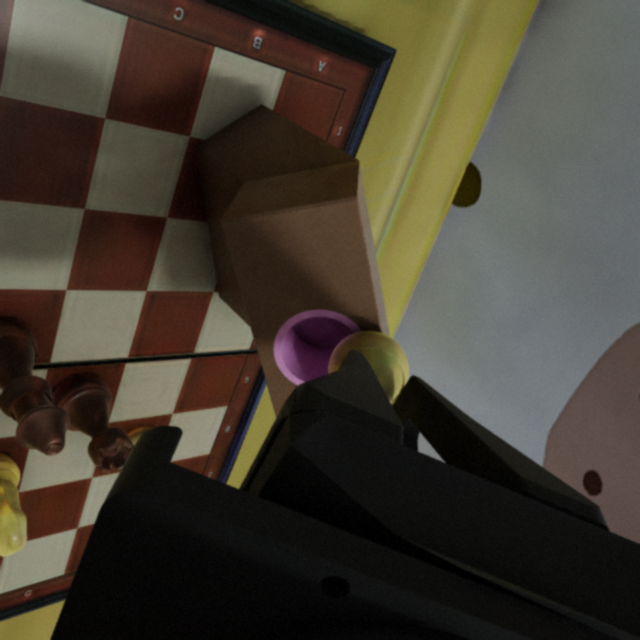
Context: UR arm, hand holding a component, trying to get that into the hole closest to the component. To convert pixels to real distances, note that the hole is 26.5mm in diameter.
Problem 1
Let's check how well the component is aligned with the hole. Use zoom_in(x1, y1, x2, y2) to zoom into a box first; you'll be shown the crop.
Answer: zoom_in(250, 190, 590, 530)
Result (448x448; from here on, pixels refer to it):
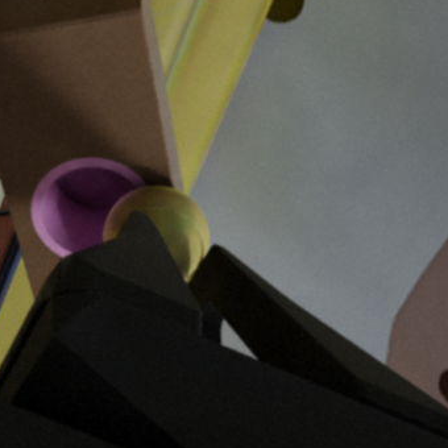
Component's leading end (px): (156, 228)
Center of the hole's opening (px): (93, 213)
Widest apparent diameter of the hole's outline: 105 px
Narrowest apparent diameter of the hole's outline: 90 px
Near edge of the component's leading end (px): (160, 183)
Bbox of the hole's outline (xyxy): [41, 167, 145, 257]
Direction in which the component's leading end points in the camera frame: [0.09, -0.44, 0.89]
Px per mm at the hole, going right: 4.0
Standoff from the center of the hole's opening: 3.4 mm
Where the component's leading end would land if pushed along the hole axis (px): (156, 221)
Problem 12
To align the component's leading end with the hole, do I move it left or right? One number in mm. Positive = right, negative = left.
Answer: -16.0
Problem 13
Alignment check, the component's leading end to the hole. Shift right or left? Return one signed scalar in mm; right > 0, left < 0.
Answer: -16.0
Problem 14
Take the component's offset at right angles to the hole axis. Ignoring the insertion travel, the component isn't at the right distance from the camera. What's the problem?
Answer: It's too far from the camera.
